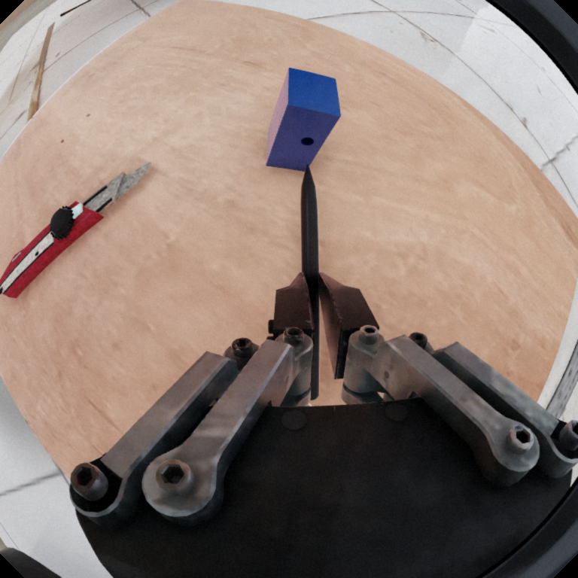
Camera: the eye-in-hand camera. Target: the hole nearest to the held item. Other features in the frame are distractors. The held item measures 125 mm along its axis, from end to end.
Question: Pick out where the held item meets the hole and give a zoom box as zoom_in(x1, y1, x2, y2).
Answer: zoom_in(250, 130, 360, 240)
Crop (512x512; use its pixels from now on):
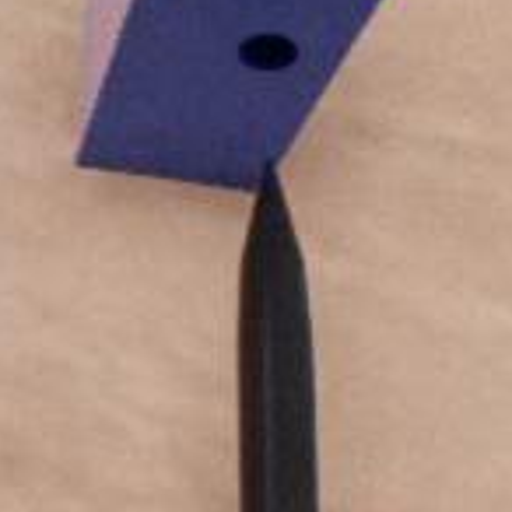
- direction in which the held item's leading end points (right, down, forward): [-0.01, -1.00, 0.03]
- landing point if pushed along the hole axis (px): (266, 61)
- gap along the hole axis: 15.2 mm
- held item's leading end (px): (268, 159)

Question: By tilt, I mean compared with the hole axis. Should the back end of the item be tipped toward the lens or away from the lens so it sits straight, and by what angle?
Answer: Toward the lens, 7°
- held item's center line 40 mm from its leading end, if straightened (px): (272, 470)
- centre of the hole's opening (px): (268, 52)

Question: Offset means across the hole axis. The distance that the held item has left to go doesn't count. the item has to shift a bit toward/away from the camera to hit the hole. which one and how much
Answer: toward, 1.8 mm

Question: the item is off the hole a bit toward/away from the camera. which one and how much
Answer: away, 1.8 mm
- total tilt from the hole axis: 7°
